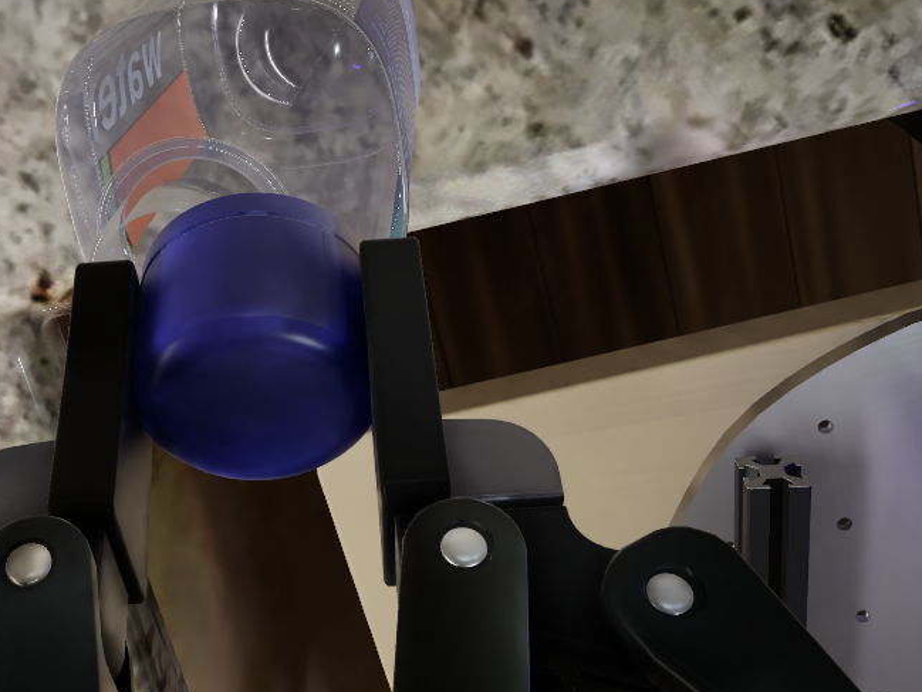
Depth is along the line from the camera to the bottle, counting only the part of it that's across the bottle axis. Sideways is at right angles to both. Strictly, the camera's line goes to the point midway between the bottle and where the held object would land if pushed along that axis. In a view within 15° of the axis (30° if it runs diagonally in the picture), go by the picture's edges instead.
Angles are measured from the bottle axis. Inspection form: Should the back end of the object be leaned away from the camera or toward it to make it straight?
The back end should be leaned 15° toward the camera.

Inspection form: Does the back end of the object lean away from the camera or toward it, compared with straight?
The back end leans 15° away from the camera.

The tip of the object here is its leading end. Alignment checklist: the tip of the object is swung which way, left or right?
left

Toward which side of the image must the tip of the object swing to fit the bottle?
Right

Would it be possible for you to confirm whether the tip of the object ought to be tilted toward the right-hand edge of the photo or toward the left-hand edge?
It ought to be tilted toward the right-hand edge.

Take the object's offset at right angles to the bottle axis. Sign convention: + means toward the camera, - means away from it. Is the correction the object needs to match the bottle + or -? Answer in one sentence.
The correction is -.

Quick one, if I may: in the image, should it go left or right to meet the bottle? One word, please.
left

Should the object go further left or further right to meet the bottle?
left
